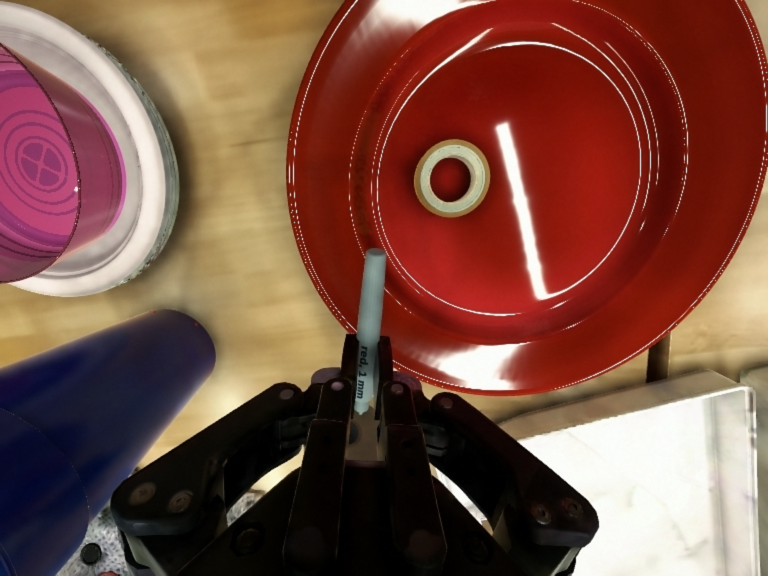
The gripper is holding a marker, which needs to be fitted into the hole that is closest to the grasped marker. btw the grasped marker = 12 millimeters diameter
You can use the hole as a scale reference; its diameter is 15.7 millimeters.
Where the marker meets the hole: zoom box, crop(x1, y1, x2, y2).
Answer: crop(320, 350, 430, 460)
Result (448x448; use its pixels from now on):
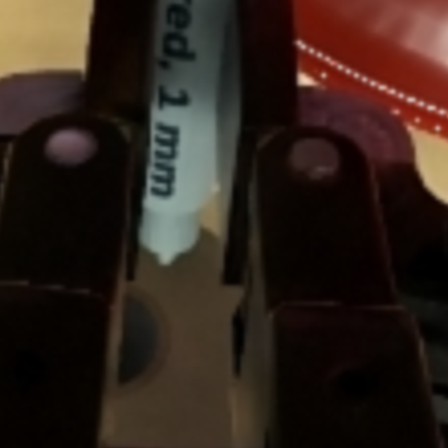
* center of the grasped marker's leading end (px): [165, 260]
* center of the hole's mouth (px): [104, 337]
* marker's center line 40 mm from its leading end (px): [185, 52]
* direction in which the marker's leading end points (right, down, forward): [-0.10, 0.85, 0.51]
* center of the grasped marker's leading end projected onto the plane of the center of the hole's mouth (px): [161, 317]
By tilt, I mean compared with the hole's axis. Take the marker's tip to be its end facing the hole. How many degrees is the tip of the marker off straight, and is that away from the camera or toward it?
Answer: 2°, toward the camera
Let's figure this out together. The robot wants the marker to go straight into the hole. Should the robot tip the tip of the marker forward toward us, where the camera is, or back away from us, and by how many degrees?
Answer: Back away from us, 2 degrees.
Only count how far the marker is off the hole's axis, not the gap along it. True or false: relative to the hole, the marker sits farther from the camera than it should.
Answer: True
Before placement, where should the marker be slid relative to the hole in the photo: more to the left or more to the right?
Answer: It should be slid more to the left.
